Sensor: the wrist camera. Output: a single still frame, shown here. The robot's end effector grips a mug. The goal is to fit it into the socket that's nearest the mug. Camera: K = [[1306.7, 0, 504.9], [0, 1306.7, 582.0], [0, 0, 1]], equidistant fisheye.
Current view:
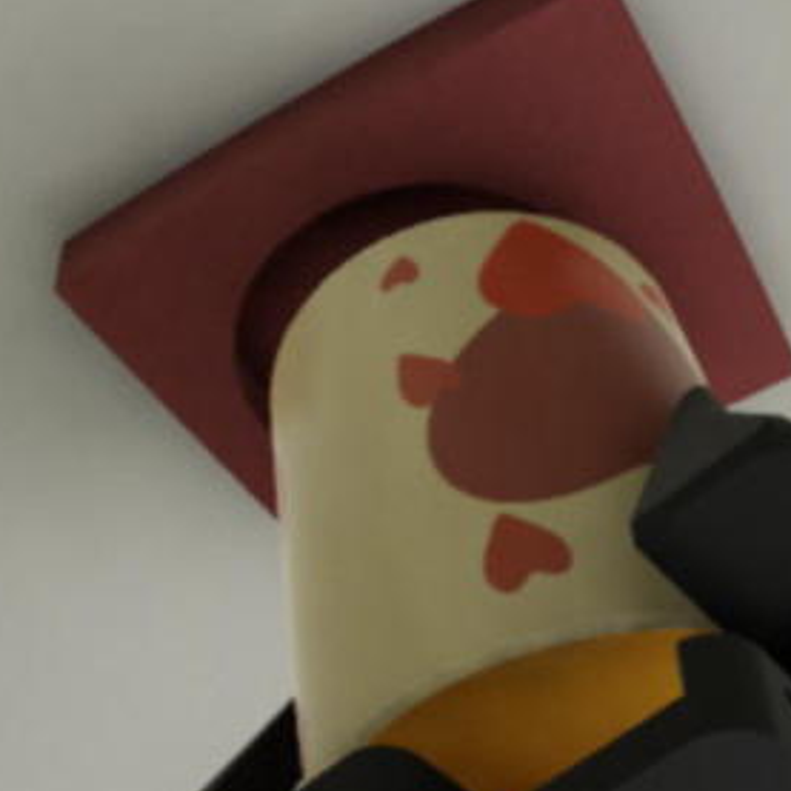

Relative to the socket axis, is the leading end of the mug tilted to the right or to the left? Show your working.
Leading end at (475,378)
50 mm back along its center line: (525,565)
If it were straight, that would be at (517,564)
The difference has a component of 8.6 px to the right
At about 5.94 px/mm, that's 8.6 / 5.94 = 1.4 mm
Its rear end leans asin(1.4 / 50) = 2° that way, so its leading end points to the left
Answer: Left
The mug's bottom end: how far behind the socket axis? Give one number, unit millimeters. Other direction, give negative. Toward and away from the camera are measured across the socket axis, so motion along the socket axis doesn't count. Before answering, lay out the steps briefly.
Leading end at (475,378), socket at (421,345)
Gap along the axis ≈ 26.8 mm
Pushed straight in, it lands at (457,299)
Its miss has a component of 38.1 px toward the viewer
Scale that way ≈ 3.72 px/mm
Offset = 38.1 / 3.72 = 10.2 mm
Answer: -10.2
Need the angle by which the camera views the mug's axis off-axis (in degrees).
41°
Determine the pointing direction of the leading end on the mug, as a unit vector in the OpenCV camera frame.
[-0.19, -0.74, 0.65]
